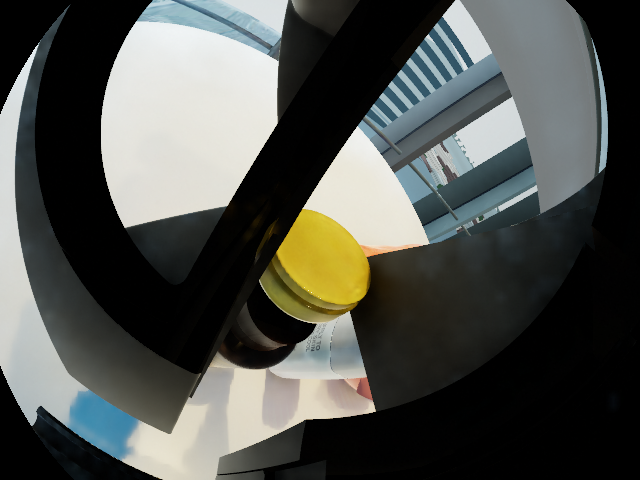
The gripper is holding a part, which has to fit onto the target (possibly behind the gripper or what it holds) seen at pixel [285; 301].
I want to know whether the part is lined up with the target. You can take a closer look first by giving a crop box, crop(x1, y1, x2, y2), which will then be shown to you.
crop(170, 210, 360, 400)
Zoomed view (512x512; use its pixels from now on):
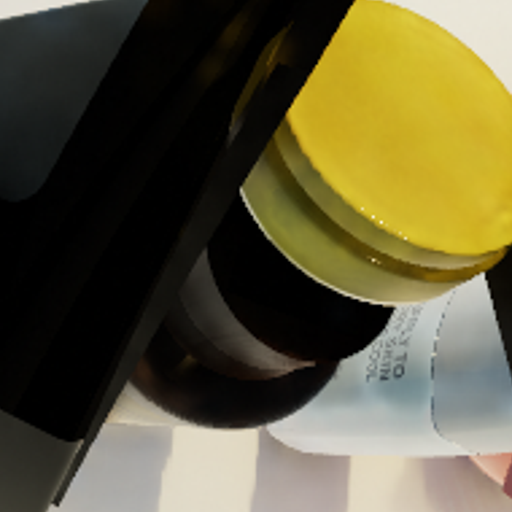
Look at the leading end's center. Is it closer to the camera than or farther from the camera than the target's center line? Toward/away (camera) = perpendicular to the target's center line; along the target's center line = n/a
farther
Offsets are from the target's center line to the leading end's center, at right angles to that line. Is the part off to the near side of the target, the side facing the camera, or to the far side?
far
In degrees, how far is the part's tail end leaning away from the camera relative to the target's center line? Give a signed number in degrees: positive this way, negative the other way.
-1
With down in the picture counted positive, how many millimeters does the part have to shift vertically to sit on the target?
6 mm
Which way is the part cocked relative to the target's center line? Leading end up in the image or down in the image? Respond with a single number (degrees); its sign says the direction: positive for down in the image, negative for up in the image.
12
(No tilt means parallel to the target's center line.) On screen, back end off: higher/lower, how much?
Higher, 12°
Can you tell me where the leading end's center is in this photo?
(367, 168)
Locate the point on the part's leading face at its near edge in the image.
(255, 220)
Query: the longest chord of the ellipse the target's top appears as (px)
233
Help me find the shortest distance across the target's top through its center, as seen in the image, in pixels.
185
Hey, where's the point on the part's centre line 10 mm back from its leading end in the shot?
(406, 128)
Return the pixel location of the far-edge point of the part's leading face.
(450, 129)
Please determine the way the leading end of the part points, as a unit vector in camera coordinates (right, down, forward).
[-0.53, 0.60, 0.60]
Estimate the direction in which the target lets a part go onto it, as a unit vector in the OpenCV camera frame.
[-0.65, 0.43, 0.62]
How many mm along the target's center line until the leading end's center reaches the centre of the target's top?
7 mm
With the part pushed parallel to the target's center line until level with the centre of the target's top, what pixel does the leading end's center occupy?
(337, 185)
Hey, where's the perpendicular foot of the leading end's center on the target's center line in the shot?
(343, 232)
